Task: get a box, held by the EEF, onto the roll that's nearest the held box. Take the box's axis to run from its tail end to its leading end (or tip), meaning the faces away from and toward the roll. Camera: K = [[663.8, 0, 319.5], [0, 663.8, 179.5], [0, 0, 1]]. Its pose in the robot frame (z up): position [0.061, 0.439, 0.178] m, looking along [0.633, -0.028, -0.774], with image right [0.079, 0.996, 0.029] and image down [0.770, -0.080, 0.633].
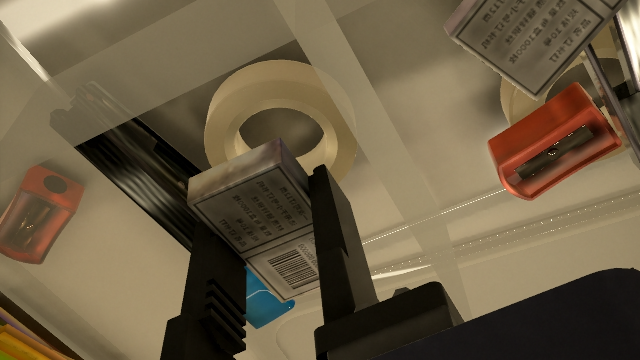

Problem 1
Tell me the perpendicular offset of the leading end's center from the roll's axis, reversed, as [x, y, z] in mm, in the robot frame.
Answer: [-10.1, 1.1, 0.0]
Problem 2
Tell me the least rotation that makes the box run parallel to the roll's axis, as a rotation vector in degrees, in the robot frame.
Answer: [3, -4, 0]
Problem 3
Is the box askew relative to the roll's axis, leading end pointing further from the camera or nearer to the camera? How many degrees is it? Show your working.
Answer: If it were straight, the box would be seen about 42° from end-on
It's seen about 46° from end-on
Its tail end leans 46 - 42 = 4° further from the camera, so its leading end points nearer to the camera
So: 4° nearer
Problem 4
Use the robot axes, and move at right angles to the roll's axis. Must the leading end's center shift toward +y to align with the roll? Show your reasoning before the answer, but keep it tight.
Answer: Move to the right ≈ -0.3 mm, along [0.14, 0.99, 0.00]
Move further from the camera ≈ -10.2 mm, along [0.99, -0.14, 0.00]
y: -0.3 × 0.99 + -10.2 × -0.14 = 1.1 mm
So: yes
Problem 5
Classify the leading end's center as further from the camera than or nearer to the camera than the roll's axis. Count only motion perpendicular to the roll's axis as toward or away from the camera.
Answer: further
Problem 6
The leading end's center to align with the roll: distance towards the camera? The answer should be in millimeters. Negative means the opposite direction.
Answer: 10.2
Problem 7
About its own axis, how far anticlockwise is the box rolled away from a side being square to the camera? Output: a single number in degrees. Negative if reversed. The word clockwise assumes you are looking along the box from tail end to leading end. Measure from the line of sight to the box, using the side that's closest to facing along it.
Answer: 27
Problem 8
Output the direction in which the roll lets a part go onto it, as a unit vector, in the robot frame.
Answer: [0.00, 0.00, -1.00]
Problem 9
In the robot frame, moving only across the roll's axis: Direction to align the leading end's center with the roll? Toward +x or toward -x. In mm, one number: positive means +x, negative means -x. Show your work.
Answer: Move to the right ≈ -0.3 mm, along [0.14, 0.99, 0.00]
Move further from the camera ≈ -10.2 mm, along [0.99, -0.14, 0.00]
x: -0.3 × 0.14 + -10.2 × 0.99 = -10.1 mm
So: -10.1
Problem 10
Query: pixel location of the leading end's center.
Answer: (280, 214)
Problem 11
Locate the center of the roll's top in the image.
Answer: (281, 147)
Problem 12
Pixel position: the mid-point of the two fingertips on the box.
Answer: (272, 214)
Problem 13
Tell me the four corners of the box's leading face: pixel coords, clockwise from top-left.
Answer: (188, 177), (279, 135), (360, 245), (280, 278)
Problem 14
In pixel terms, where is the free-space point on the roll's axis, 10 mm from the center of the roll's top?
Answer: (280, 167)
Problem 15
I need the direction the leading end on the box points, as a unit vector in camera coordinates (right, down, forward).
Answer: [-0.09, -0.68, 0.73]
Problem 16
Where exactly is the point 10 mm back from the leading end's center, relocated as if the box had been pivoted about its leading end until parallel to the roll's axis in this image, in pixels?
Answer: (279, 238)
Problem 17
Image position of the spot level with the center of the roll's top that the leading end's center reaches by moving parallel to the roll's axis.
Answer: (281, 173)
